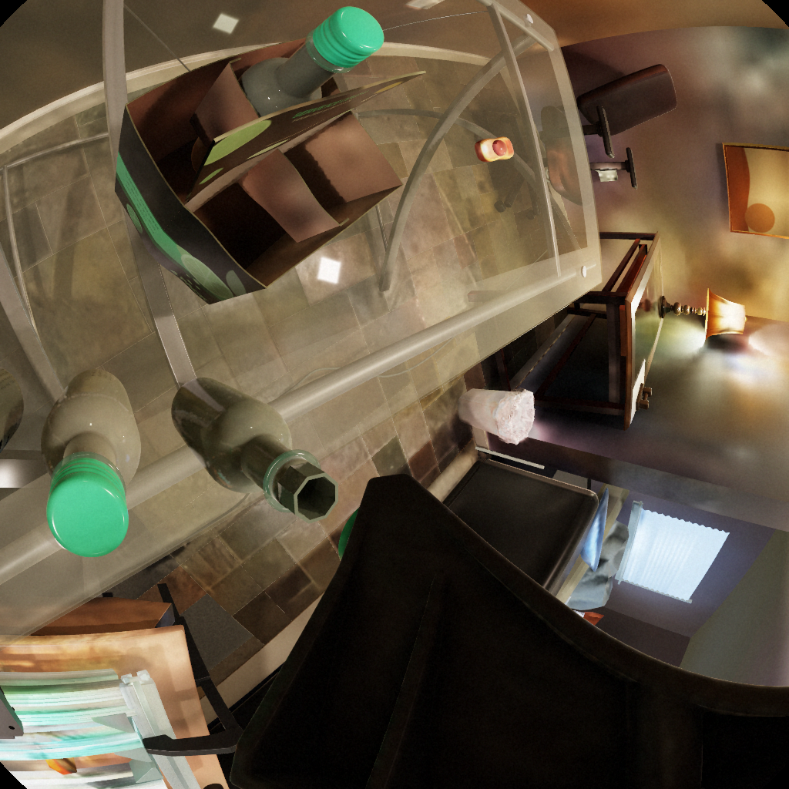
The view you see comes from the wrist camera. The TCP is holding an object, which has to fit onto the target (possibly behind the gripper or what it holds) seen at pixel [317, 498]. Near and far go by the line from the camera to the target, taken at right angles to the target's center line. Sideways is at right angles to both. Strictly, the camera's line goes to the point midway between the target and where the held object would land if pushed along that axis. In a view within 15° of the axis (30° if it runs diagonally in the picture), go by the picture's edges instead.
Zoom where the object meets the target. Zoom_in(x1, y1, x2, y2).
zoom_in(210, 400, 410, 600)
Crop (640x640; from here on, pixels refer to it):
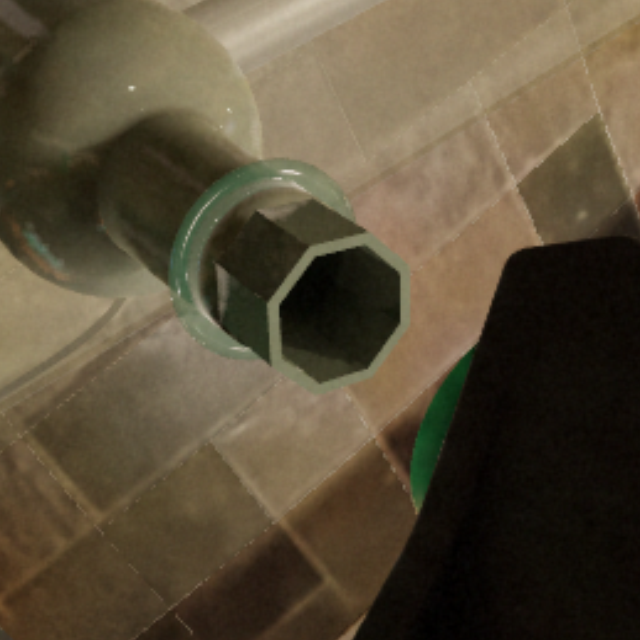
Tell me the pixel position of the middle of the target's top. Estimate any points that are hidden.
(342, 315)
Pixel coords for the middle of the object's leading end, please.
(522, 430)
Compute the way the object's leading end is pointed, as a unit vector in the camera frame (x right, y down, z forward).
[-0.69, -0.19, 0.70]
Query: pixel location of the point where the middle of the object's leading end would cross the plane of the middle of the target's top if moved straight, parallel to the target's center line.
(326, 299)
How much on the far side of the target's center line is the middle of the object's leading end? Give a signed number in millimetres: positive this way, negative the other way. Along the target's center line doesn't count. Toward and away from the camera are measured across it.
-3.1
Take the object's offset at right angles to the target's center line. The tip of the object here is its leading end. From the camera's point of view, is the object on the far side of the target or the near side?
The near side
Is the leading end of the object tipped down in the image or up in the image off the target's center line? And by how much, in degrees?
Up, 1 degree
